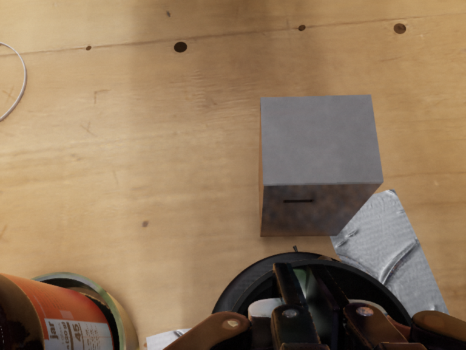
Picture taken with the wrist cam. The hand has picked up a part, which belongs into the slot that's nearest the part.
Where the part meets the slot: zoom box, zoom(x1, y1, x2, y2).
zoom(240, 160, 360, 280)
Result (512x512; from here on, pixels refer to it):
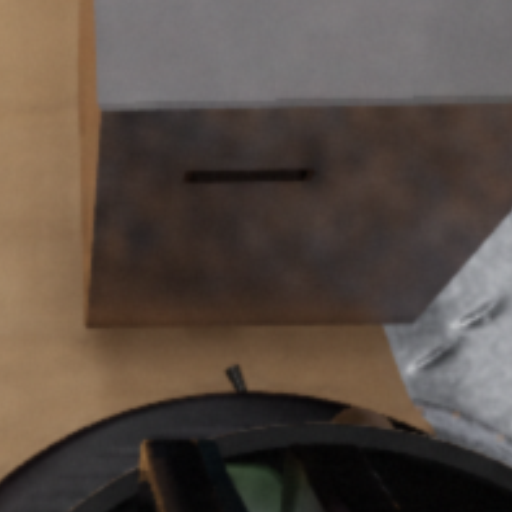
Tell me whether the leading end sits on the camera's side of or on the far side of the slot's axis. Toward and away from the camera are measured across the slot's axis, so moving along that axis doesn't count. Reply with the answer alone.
far side
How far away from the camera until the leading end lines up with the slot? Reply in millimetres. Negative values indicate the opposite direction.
-5.0
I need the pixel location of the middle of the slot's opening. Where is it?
[248, 176]
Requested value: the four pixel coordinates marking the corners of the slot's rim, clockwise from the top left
[192, 171], [308, 169], [303, 180], [189, 182]
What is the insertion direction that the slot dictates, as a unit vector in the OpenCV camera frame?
[0.00, -0.93, 0.36]
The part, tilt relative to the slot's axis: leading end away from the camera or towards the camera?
towards
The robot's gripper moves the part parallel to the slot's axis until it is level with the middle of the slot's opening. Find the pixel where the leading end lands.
[220, 191]
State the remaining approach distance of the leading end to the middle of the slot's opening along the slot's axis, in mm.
27.9 mm
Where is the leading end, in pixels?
[235, 462]
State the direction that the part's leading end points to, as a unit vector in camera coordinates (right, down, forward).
[0.00, -0.98, 0.22]
